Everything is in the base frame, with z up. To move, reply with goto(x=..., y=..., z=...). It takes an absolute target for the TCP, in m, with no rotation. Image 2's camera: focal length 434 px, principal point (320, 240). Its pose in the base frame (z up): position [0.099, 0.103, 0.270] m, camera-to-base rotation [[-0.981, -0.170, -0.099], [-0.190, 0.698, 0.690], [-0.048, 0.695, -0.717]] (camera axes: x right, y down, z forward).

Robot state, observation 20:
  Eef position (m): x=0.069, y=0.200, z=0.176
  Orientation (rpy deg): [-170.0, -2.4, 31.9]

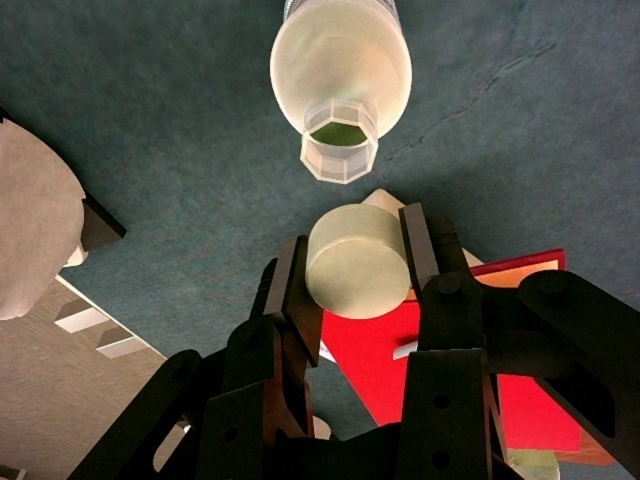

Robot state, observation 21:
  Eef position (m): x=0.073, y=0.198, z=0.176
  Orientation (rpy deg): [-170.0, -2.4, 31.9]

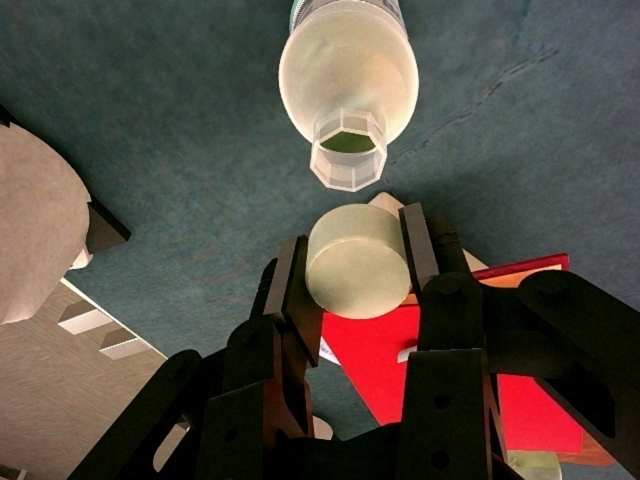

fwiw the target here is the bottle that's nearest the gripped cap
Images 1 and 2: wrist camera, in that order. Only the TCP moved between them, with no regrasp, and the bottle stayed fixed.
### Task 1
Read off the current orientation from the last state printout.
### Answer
[-170.0, -2.4, 31.9]
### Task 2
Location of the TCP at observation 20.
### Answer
x=0.069, y=0.200, z=0.176
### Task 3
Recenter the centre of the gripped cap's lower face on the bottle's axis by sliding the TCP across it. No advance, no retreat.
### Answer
goto(x=0.080, y=0.185, z=0.176)
